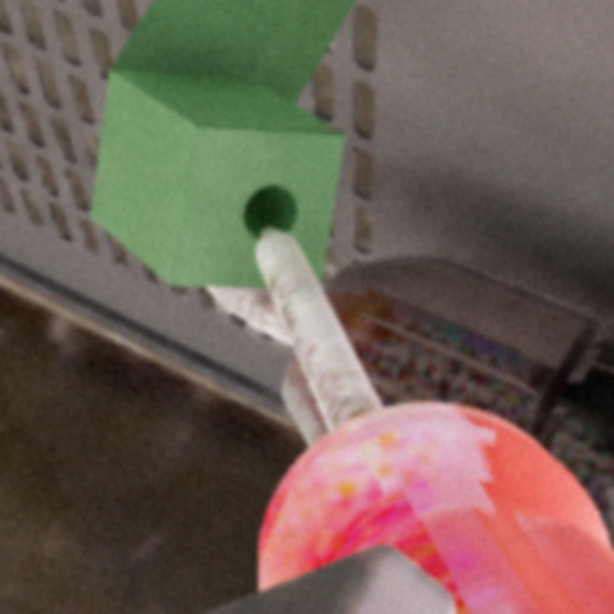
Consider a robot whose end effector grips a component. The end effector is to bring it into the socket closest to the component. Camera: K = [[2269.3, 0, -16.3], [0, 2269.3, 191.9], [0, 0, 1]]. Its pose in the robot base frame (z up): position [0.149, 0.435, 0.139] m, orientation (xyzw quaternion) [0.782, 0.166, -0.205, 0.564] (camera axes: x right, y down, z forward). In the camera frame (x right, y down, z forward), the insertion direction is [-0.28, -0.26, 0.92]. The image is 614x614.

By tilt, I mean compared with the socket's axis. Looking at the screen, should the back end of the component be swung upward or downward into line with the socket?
downward
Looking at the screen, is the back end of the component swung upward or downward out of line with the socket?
upward
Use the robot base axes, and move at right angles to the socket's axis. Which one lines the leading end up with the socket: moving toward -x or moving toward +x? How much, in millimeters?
0.1 mm +x
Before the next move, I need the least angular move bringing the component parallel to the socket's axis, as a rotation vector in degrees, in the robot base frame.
[-5, 9, -13]
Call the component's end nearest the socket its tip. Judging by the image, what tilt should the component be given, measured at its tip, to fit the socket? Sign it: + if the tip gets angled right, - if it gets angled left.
-17°
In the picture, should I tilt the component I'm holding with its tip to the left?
Yes
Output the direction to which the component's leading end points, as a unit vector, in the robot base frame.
[-0.24, -0.85, -0.46]
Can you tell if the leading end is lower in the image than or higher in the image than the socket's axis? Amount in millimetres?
1.5 mm lower
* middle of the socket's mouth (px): [270, 213]
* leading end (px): [268, 232]
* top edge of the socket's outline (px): [271, 185]
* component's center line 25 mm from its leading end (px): [298, 296]
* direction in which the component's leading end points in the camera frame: [0.00, -0.23, 0.97]
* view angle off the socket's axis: 29°
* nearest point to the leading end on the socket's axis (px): [277, 218]
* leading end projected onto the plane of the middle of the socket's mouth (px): [260, 227]
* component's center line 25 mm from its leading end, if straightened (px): [368, 303]
